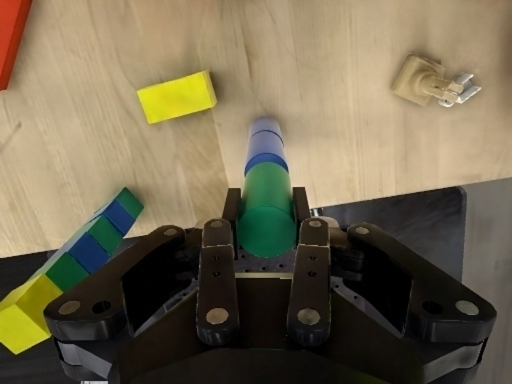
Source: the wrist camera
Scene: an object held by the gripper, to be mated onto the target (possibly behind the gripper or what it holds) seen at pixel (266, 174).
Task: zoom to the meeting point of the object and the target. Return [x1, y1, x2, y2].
[190, 130, 330, 270]
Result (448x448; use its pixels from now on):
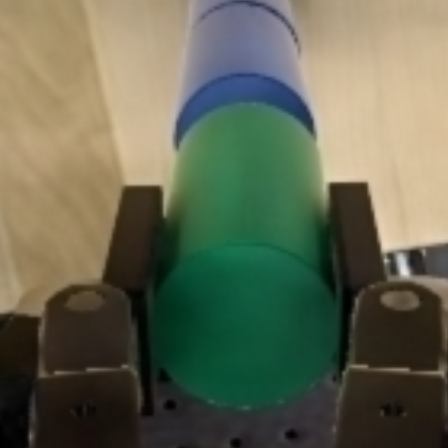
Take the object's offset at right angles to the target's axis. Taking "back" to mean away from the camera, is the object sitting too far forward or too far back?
too far back
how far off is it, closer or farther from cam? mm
farther, 2.4 mm
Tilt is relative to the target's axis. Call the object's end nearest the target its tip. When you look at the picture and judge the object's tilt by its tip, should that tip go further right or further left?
The tip should go further left.
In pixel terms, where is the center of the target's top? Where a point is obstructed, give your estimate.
[245, 142]
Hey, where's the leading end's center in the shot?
[248, 171]
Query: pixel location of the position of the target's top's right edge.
[317, 138]
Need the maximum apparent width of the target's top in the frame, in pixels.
143 px
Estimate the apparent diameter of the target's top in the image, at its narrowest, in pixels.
132 px
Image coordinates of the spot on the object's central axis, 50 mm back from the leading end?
[245, 297]
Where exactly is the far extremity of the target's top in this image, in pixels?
[248, 207]
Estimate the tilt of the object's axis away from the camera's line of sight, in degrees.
23.5°
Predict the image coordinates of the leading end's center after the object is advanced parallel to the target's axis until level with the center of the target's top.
[247, 152]
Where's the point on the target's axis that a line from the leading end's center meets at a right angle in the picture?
[246, 159]
